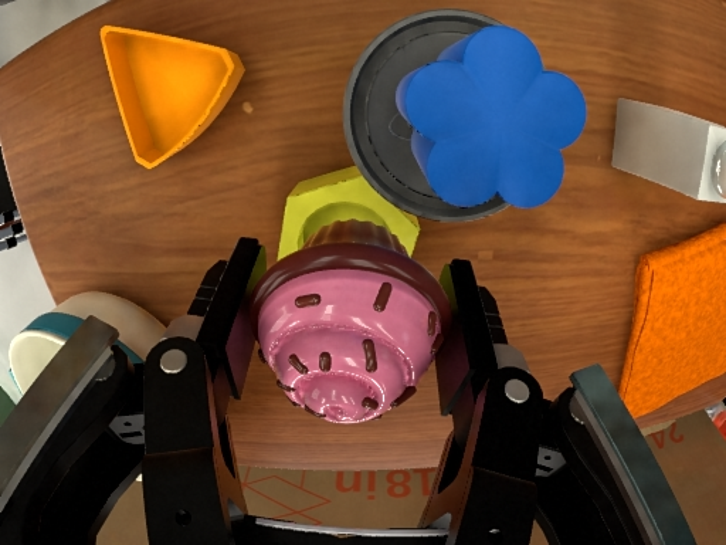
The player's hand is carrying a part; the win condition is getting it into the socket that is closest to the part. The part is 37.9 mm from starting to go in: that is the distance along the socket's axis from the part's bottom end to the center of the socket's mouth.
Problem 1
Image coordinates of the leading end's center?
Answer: (354, 262)
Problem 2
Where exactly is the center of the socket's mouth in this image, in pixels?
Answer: (345, 248)
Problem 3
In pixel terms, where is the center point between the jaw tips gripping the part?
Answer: (353, 270)
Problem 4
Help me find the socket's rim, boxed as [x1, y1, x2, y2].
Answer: [297, 201, 393, 290]
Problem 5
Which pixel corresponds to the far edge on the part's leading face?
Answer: (347, 300)
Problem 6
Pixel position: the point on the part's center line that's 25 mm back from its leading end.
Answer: (349, 325)
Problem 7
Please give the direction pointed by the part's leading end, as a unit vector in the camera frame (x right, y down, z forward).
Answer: [0.03, -0.66, 0.75]
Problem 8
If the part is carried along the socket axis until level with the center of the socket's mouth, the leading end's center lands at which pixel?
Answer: (359, 219)
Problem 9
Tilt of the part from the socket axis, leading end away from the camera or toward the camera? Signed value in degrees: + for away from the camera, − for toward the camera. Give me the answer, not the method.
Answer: -13
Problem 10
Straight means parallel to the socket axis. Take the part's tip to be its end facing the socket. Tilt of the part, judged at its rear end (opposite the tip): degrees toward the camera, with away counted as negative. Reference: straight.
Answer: -13°
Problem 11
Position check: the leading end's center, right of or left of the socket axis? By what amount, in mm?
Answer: right, 3.9 mm
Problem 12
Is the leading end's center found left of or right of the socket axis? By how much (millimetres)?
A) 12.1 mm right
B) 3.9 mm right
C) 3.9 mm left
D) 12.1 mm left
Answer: B
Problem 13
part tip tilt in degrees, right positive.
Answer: -2
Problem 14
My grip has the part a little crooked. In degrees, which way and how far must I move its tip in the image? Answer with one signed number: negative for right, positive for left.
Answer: -2°
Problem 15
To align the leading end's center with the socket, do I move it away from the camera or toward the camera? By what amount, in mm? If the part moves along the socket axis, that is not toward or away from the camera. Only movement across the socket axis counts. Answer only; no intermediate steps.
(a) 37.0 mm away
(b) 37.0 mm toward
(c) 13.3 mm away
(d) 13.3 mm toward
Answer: c
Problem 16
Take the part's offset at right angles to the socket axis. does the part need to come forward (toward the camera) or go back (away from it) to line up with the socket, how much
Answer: back, 13.3 mm
